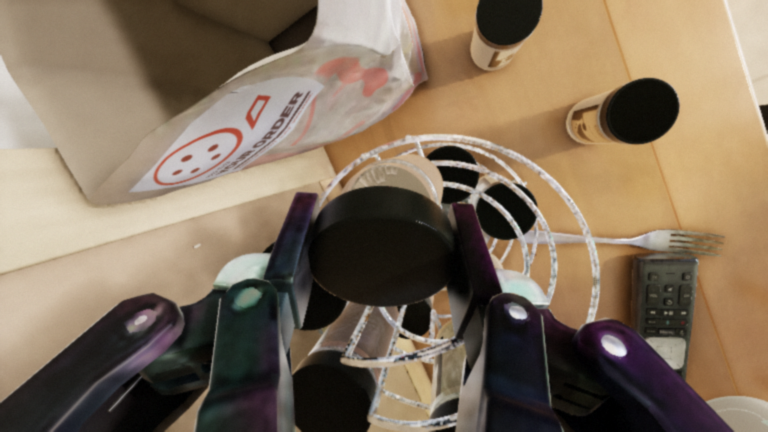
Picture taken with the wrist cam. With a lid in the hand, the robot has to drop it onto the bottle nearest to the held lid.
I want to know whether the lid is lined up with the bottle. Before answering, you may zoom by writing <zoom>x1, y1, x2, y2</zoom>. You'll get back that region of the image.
<zoom>230, 120, 500, 390</zoom>
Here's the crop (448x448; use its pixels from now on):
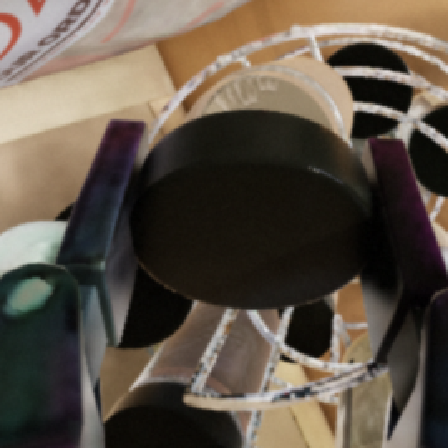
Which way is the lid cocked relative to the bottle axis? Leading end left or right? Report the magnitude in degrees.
8.3° left
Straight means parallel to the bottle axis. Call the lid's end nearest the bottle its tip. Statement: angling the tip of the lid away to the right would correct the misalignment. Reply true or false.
true
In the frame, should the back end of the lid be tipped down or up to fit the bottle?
up
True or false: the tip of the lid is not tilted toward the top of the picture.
False
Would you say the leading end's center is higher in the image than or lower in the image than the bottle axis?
lower
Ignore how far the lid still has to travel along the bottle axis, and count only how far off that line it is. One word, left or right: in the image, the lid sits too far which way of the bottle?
right
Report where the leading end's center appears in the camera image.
[253, 197]
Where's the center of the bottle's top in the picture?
[264, 146]
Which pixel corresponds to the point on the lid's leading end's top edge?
[251, 107]
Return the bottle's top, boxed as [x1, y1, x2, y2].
[198, 77, 334, 213]
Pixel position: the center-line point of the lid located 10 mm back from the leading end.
[252, 237]
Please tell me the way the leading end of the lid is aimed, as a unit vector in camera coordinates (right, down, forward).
[0.02, -0.70, 0.72]
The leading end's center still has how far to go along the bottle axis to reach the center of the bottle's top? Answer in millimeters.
Can't tell exactly from nearly end-on: about 33 to 48 mm. A side view would settle it.
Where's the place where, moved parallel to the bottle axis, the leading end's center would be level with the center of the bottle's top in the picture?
[281, 158]
